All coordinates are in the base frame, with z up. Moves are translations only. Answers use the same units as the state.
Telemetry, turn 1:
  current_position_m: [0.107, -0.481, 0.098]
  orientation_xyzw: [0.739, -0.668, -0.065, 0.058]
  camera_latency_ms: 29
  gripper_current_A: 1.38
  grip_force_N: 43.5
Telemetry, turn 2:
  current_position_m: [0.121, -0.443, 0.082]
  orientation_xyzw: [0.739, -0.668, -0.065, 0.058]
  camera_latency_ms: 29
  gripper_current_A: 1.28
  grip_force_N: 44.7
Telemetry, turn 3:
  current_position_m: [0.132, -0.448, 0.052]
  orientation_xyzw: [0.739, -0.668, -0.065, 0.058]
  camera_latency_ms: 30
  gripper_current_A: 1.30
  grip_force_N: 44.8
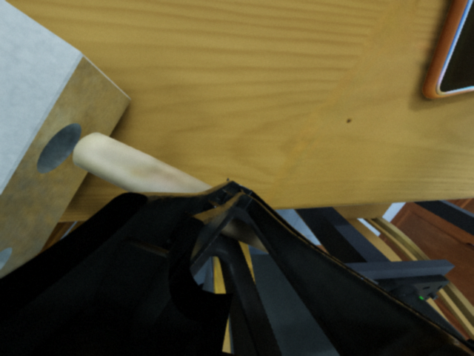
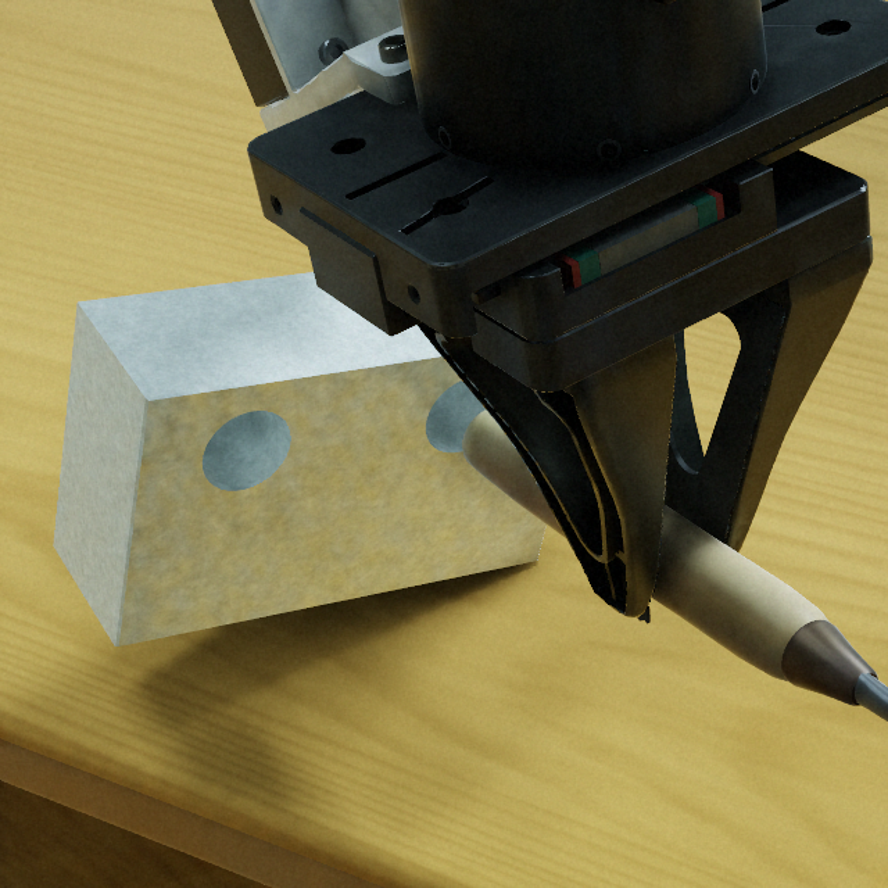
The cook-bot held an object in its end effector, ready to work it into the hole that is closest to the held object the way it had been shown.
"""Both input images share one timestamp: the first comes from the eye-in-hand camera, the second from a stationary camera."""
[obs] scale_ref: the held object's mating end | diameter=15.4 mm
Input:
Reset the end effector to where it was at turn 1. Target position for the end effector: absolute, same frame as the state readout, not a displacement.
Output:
[0.107, -0.481, 0.098]

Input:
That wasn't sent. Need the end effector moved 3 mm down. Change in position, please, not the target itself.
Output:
[0.000, 0.000, -0.003]
